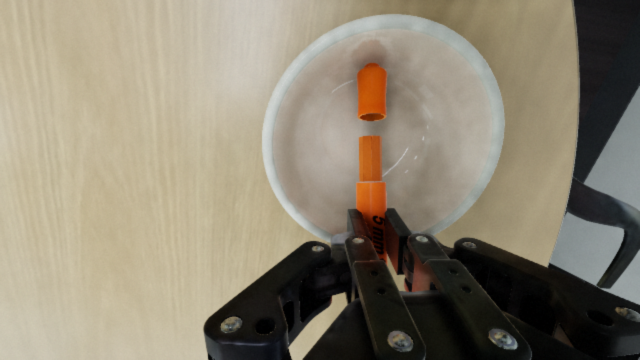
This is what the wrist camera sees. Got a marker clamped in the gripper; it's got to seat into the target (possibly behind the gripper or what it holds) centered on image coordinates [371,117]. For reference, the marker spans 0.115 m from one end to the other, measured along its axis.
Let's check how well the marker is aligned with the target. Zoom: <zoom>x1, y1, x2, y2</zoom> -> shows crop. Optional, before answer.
<zoom>280, 80, 430, 230</zoom>
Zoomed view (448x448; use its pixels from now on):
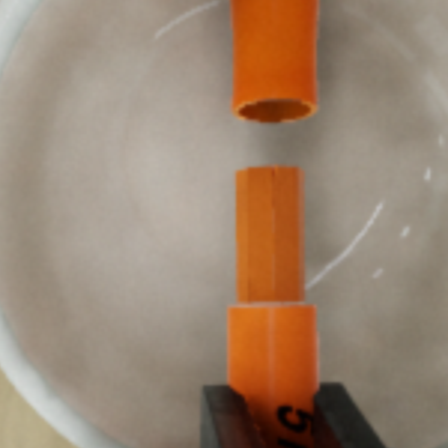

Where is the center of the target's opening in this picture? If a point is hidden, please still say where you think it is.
(274, 111)

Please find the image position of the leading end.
(269, 170)

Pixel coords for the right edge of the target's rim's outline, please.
(311, 109)

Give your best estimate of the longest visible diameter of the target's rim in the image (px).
73

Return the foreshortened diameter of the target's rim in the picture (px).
21

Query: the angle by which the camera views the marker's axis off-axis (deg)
82

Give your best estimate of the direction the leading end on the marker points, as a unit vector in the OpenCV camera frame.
[-0.02, -1.00, -0.01]

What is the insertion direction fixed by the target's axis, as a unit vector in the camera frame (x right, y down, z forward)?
[0.01, -1.00, 0.07]

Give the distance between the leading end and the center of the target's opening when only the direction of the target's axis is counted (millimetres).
13.5

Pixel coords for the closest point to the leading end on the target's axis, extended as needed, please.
(274, 175)

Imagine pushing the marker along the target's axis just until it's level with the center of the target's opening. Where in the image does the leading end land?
(269, 104)

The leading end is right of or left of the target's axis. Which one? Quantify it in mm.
1.0 mm left
